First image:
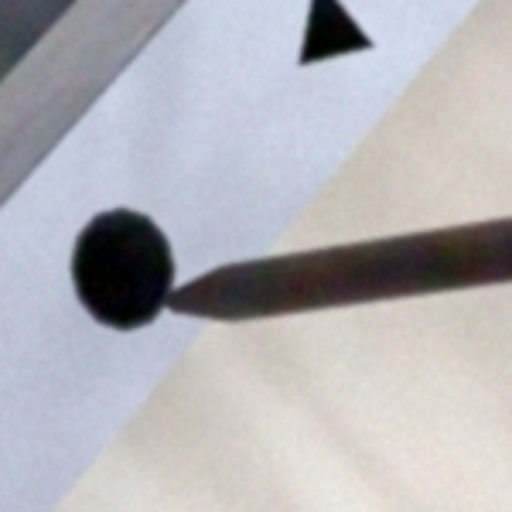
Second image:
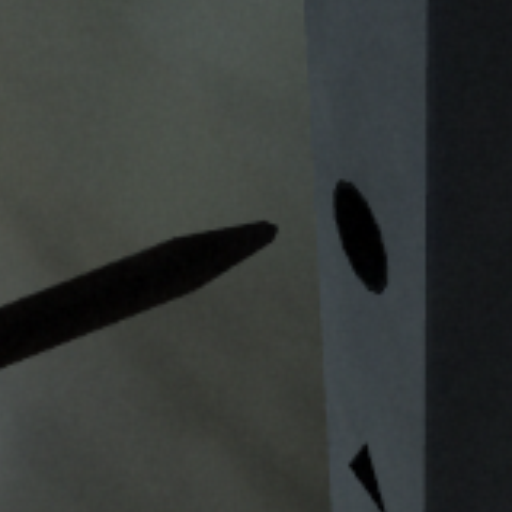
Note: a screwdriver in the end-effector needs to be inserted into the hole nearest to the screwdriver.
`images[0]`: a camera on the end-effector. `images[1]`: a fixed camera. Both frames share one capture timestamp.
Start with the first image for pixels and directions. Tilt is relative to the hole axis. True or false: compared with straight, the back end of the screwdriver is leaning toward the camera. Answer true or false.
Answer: false
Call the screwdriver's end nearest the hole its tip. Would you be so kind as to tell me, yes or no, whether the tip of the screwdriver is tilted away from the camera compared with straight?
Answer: No
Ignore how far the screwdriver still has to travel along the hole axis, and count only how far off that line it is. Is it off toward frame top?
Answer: No
